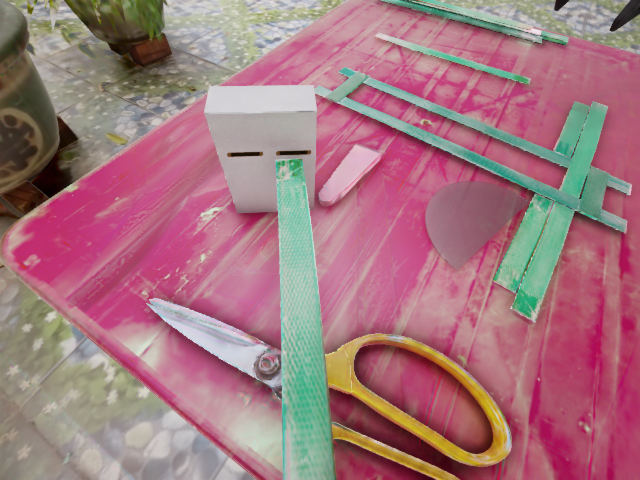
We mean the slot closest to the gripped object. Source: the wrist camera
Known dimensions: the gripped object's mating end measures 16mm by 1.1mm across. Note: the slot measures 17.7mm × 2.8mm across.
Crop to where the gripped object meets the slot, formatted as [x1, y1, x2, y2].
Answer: [200, 110, 350, 260]
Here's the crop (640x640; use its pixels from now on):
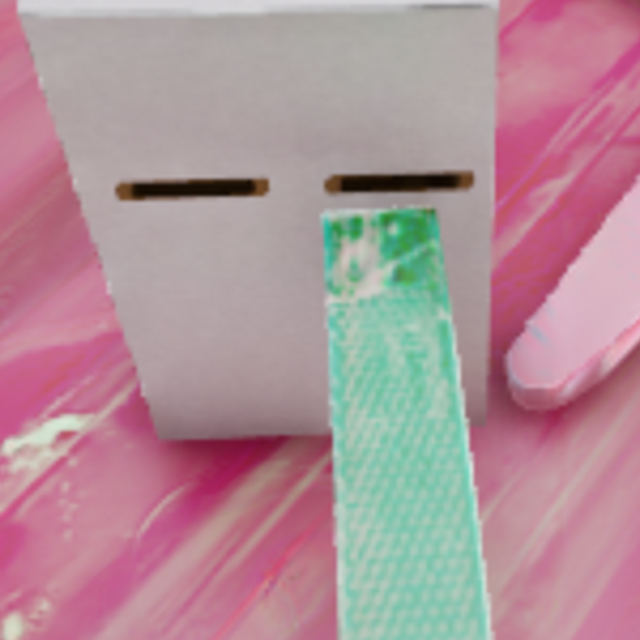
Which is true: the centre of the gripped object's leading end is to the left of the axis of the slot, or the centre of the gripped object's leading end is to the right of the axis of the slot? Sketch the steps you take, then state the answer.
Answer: Leading end at (379, 211), slot at (399, 182)
Gap along the axis ≈ 12.5 mm
Pushed straight in, it lands at (377, 150)
Its miss has a component of 21.1 px to the left
Scale that way ≈ 7.05 px/mm
Offset = 21.1 / 7.05 = 3.0 mm
So: left
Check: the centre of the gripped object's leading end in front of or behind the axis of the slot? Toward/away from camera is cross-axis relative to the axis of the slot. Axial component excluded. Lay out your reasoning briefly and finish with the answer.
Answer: Leading end at (379, 211), slot at (399, 182)
Gap along the axis ≈ 12.5 mm
Pushed straight in, it lands at (377, 150)
Its miss has a component of 33.4 px toward the viewer
Scale that way ≈ 5.63 px/mm
Offset = 33.4 / 5.63 = 5.9 mm
So: in front
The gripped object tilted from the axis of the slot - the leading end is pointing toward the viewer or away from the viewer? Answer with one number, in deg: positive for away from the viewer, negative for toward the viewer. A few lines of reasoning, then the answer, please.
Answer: If it were straight, the gripped object would be seen about 42° from end-on
It's seen about 38° from end-on
Its rear end leans 42 - 38 = 4° toward the viewer, so its leading end points away from the viewer
So: 4
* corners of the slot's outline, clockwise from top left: (337, 177), (460, 173), (460, 188), (339, 192)
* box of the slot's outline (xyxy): [337, 173, 460, 192]
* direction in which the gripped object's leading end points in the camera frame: [-0.09, -0.81, 0.59]
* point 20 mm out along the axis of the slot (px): (405, 283)
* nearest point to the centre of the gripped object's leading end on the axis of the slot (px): (403, 244)
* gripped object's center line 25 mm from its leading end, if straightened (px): (385, 351)
